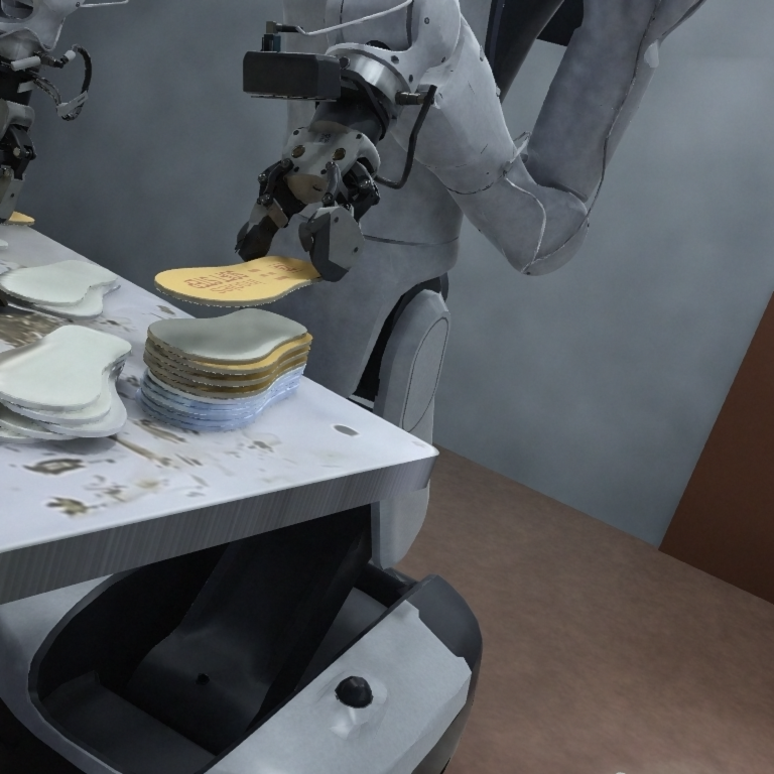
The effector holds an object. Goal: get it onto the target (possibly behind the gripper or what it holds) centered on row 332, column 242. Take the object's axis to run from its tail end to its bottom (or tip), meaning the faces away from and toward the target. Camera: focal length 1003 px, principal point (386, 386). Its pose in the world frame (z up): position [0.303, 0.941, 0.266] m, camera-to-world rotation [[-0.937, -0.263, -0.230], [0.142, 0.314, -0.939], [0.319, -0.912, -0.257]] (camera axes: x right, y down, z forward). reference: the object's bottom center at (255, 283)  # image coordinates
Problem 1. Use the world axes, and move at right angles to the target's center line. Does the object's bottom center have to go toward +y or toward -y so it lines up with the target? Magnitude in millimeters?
Can't tell exactly from this view: probably between 5.0 mm -y and 7.0 mm +y. I'd look again from closer, or from another side.

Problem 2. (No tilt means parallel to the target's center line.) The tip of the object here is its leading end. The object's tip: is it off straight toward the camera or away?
Away, by 2°.

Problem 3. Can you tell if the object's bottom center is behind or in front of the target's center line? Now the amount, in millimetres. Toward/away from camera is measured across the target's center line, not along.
Unclear from this view: somewhere between 9.0 mm in front and 4.0 mm behind. I'd look again from closer, or from another side.

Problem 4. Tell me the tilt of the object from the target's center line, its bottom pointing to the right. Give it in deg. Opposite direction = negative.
7

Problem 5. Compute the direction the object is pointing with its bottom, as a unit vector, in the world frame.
[-0.13, -0.02, -0.99]

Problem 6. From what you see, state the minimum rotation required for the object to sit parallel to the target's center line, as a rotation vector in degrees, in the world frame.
[1, -7, 0]
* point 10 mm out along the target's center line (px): (245, 320)
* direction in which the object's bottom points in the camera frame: [-0.20, 0.93, 0.30]
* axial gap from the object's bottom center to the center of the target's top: 39.0 mm
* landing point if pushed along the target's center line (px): (240, 332)
